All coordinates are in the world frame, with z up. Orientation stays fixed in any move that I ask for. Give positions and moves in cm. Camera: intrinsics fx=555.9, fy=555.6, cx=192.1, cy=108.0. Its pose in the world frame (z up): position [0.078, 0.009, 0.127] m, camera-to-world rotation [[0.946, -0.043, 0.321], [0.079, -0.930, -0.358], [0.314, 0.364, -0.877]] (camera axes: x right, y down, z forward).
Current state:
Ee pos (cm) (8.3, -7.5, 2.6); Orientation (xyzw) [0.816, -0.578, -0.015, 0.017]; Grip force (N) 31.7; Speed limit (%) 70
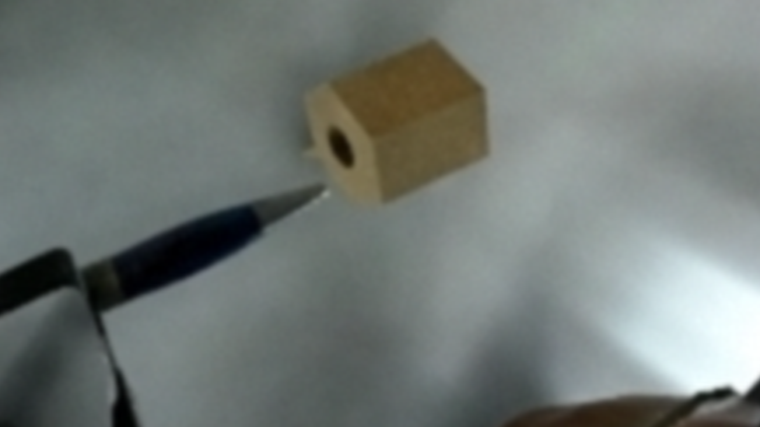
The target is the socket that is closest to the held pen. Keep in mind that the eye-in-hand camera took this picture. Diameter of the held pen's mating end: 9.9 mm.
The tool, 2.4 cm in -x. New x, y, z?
(5.9, -7.5, 2.6)
